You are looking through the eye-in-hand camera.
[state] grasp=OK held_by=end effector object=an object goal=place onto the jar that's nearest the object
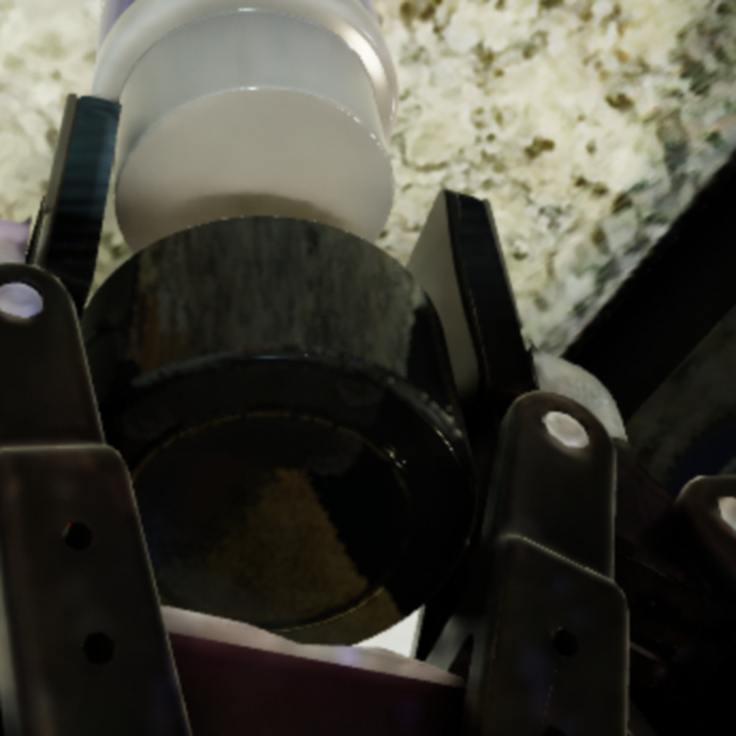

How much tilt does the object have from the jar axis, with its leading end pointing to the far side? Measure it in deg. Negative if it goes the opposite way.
6
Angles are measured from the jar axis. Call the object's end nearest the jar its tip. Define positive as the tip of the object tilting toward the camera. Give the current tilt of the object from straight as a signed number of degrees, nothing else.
-6
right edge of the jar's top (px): [396, 186]
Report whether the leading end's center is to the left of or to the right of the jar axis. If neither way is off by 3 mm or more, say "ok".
ok
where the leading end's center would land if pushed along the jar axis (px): [244, 212]
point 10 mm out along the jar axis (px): [261, 253]
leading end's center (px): [259, 369]
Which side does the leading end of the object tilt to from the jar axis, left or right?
right
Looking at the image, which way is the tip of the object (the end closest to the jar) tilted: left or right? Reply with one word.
right
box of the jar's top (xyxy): [113, 87, 393, 304]
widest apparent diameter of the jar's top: 280 px
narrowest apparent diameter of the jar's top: 213 px
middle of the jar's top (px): [255, 201]
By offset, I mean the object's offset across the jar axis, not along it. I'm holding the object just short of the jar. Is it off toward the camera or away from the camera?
It's off away from the camera.
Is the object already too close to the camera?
No
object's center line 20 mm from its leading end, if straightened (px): [273, 523]
